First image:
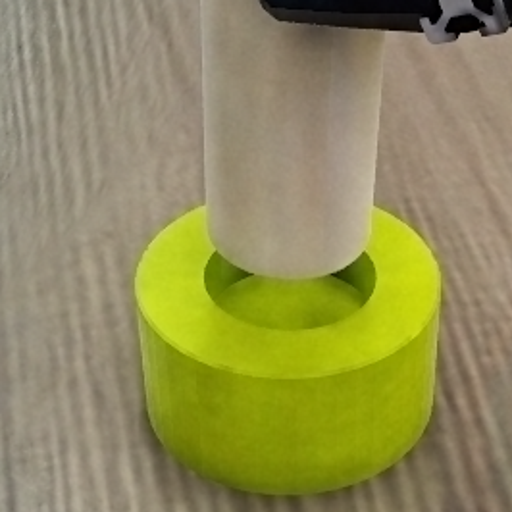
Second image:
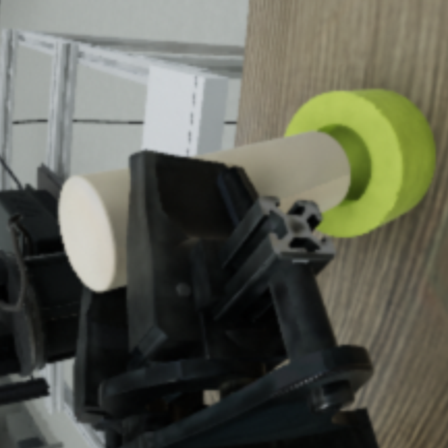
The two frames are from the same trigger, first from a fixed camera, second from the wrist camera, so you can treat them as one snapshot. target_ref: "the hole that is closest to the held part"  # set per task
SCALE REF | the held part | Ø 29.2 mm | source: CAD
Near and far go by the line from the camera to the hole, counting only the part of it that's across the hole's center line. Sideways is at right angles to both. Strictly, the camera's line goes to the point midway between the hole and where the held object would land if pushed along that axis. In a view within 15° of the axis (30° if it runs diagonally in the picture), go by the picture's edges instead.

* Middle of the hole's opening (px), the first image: [291, 275]
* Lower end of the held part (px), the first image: [289, 228]
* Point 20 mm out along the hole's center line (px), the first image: [289, 187]
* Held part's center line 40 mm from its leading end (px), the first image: [294, 40]
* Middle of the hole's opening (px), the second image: [335, 165]
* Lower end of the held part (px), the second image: [317, 170]
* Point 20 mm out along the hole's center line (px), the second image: [302, 173]
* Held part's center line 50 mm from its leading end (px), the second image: [211, 203]
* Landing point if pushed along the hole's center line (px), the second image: [335, 166]
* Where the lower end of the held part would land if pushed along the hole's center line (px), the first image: [290, 276]
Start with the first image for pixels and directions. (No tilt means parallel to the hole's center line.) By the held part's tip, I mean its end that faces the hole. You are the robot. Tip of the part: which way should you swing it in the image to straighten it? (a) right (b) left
a
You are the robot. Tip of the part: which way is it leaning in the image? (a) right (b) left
b
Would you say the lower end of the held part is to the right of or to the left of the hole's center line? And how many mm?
Left, 0.2 mm
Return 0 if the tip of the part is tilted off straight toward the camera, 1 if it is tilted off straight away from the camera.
1
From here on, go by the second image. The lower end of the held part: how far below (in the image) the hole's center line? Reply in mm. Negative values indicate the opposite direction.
0.2
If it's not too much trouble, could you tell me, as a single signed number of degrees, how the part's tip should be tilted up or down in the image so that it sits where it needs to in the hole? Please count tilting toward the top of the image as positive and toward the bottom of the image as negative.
-3°
